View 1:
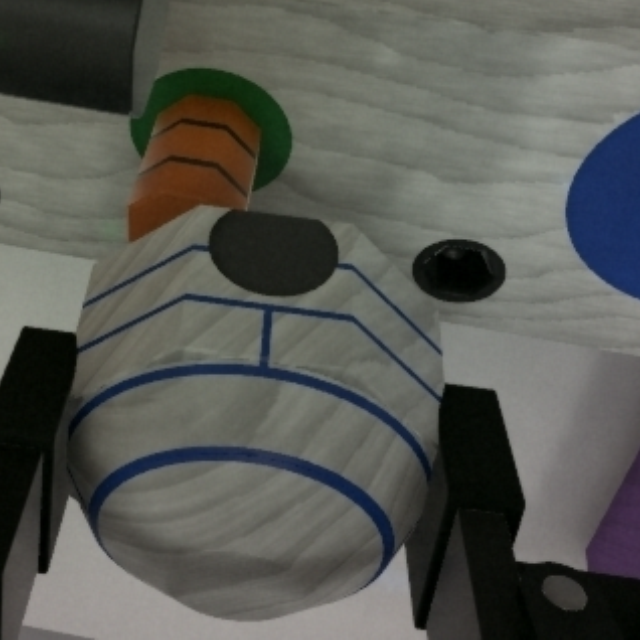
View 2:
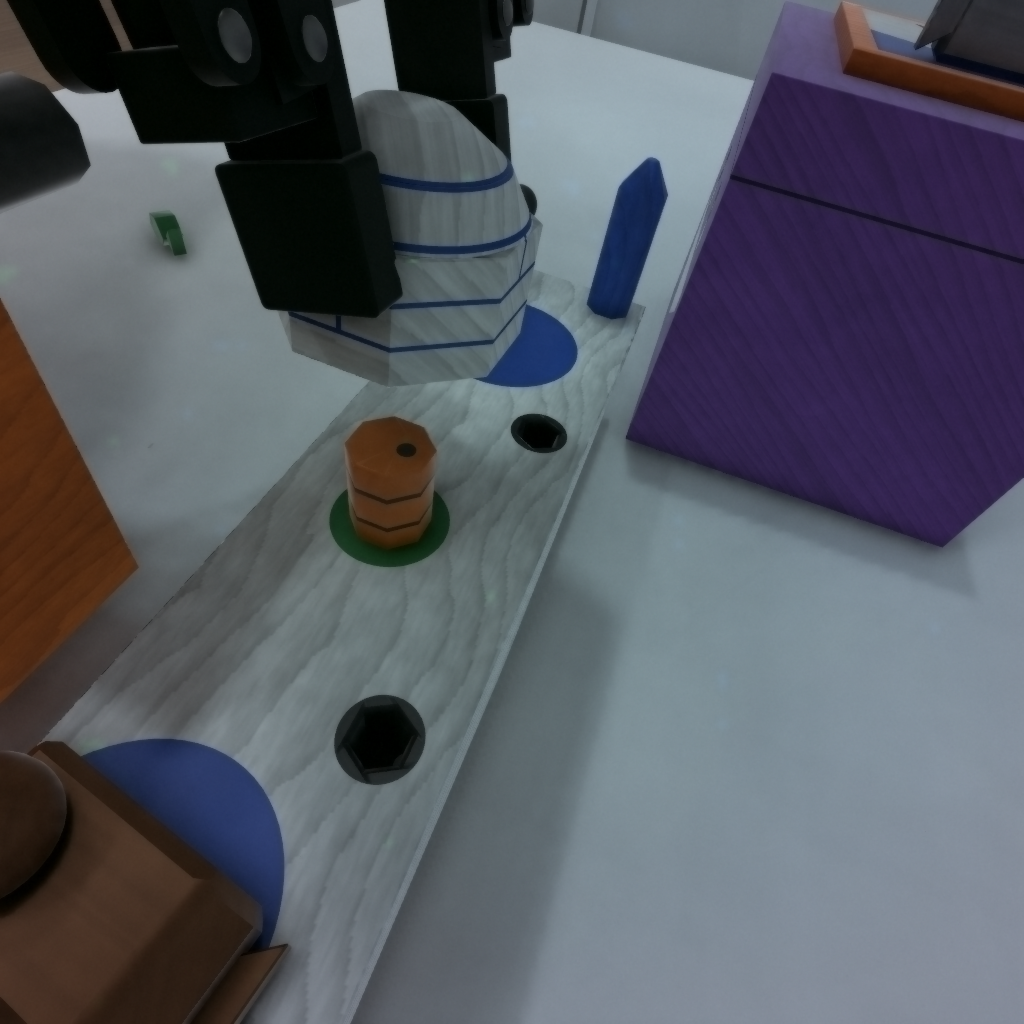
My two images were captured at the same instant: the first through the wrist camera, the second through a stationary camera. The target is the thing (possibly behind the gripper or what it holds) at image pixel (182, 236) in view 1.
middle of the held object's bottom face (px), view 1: (257, 330)
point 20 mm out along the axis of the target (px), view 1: (150, 355)
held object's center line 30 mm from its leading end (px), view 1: (235, 579)
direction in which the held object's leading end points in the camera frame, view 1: [0.12, -0.65, 0.75]
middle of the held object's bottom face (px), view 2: (400, 317)
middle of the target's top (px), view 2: (391, 443)
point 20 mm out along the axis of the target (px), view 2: (391, 348)
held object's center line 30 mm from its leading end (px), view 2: (411, 112)
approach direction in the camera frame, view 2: [-0.15, 0.64, 0.75]
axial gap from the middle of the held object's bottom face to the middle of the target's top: 17 mm
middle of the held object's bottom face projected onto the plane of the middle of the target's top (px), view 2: (399, 397)
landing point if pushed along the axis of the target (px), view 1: (275, 227)
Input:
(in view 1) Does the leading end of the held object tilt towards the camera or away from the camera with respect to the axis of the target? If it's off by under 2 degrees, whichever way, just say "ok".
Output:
ok
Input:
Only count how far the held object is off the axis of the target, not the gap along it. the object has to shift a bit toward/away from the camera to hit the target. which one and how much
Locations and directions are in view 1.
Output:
away, 5 mm
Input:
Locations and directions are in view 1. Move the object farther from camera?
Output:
Yes
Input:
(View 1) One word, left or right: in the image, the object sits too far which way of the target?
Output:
right
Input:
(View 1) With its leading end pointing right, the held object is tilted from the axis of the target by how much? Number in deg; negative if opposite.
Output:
-4
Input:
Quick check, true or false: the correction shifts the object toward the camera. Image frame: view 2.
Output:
True
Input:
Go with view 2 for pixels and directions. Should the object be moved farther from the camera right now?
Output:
No
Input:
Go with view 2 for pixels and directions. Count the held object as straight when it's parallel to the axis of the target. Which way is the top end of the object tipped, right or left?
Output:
It's tipped right.
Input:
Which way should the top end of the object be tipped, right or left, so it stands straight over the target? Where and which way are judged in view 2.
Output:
It should be tipped left.
